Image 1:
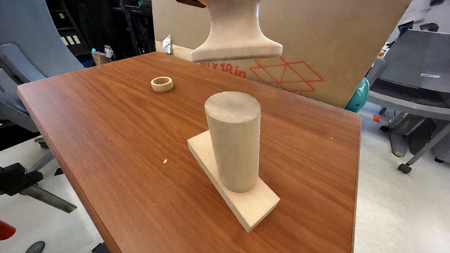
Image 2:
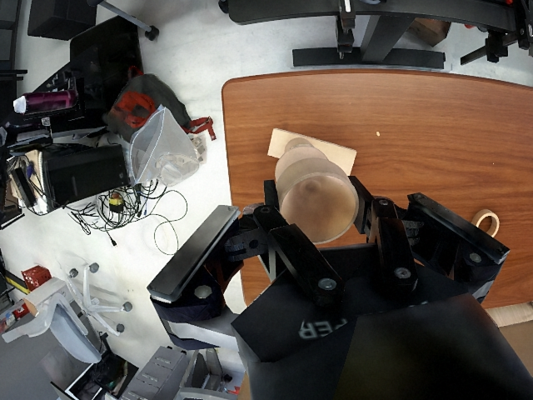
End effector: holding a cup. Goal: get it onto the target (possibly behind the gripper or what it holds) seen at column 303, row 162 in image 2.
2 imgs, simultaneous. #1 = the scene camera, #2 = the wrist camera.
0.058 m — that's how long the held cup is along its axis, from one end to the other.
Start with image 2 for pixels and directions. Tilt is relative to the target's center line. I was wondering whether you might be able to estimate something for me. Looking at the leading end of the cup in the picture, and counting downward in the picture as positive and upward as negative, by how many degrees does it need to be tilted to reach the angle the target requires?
+10.6°
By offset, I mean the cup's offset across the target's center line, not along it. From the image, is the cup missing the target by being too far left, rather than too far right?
No
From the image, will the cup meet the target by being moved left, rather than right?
Yes
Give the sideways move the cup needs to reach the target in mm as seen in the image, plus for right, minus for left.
-2.3 mm
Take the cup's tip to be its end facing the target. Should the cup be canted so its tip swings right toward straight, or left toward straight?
Right
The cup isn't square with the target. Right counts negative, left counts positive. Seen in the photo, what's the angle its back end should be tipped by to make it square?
15.6°
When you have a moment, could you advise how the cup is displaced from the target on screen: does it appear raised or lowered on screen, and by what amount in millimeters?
Lowered, 3.2 mm
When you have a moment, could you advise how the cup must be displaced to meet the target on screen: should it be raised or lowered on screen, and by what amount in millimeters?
Raised, 3.2 mm
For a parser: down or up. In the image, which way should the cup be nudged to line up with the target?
up
